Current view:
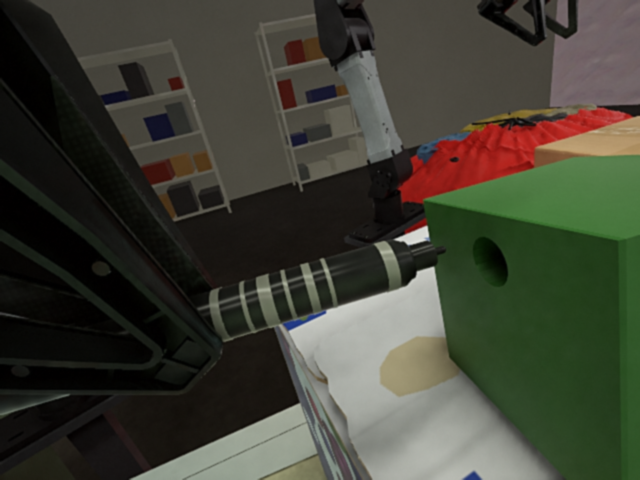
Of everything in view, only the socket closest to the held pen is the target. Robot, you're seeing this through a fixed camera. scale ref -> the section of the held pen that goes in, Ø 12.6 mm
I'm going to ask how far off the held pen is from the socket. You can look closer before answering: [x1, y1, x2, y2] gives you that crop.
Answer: [250, 110, 560, 420]
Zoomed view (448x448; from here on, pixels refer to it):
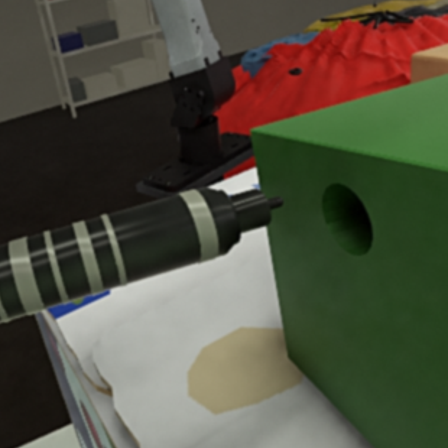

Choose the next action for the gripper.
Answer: Move the held pen 6.3 mm down in the image. Then push it straight in.

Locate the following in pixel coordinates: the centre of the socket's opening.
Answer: (345, 219)

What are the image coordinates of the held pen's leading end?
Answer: (282, 200)

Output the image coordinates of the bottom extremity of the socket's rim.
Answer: (360, 256)

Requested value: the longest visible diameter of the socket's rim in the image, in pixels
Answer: 78

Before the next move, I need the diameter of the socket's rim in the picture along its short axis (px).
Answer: 42

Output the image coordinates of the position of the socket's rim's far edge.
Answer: (326, 223)

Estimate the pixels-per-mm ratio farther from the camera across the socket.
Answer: 3.2

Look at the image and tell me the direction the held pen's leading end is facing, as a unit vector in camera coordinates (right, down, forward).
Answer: [0.96, -0.27, 0.09]

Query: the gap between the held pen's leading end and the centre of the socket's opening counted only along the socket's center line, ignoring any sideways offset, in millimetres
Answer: 9.4

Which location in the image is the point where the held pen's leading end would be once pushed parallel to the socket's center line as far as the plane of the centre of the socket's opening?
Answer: (331, 186)

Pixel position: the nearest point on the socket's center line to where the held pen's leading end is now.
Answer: (296, 234)

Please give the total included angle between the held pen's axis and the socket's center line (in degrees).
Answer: 0.2
